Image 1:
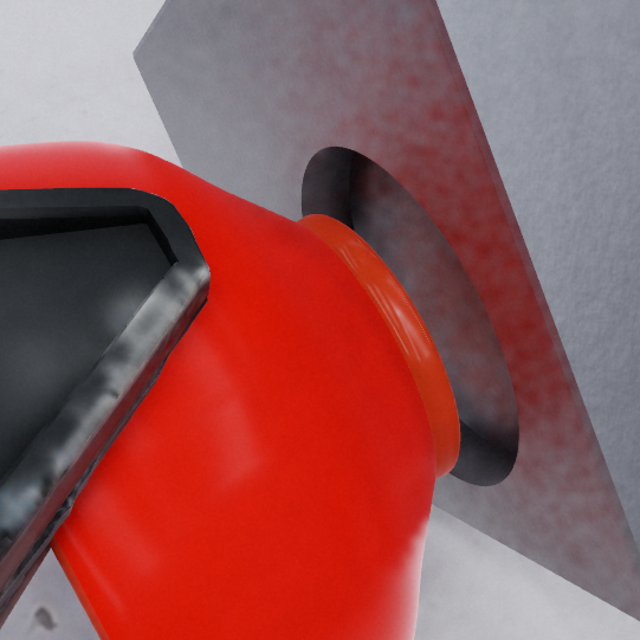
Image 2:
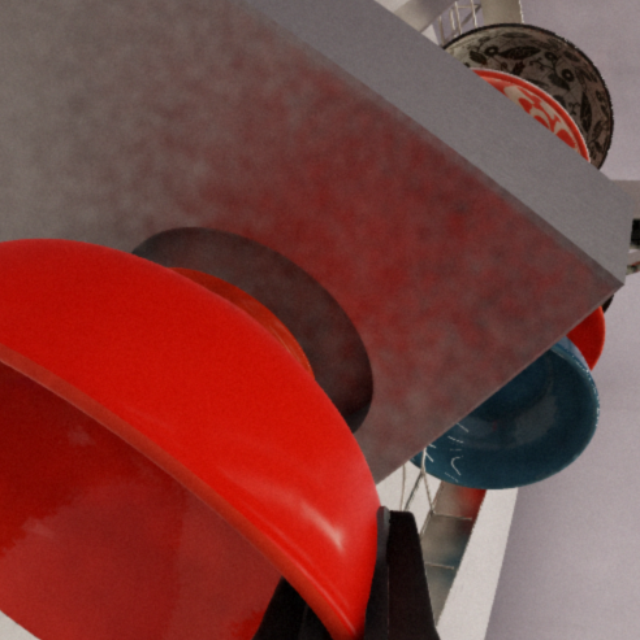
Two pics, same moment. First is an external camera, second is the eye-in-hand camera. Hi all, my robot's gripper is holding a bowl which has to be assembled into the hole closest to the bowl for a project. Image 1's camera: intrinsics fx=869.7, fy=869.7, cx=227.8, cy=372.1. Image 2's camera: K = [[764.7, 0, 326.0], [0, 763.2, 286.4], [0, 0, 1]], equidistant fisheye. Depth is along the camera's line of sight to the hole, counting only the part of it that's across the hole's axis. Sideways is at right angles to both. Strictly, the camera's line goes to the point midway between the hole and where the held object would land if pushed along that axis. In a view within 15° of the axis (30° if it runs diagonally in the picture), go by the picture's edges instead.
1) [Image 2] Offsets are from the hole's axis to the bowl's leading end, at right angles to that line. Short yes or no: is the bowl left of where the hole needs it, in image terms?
Yes
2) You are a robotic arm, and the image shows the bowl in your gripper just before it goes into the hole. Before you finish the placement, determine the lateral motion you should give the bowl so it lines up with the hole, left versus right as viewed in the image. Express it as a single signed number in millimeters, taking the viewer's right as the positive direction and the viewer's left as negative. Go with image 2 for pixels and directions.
+2.9 mm
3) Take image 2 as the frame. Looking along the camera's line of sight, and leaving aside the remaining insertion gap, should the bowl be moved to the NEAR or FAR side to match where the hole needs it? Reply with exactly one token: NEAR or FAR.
NEAR
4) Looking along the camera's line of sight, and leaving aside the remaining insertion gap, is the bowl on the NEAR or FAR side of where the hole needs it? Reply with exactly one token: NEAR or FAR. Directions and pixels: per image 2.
FAR
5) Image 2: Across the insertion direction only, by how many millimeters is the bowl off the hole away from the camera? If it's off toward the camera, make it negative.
+2.7 mm
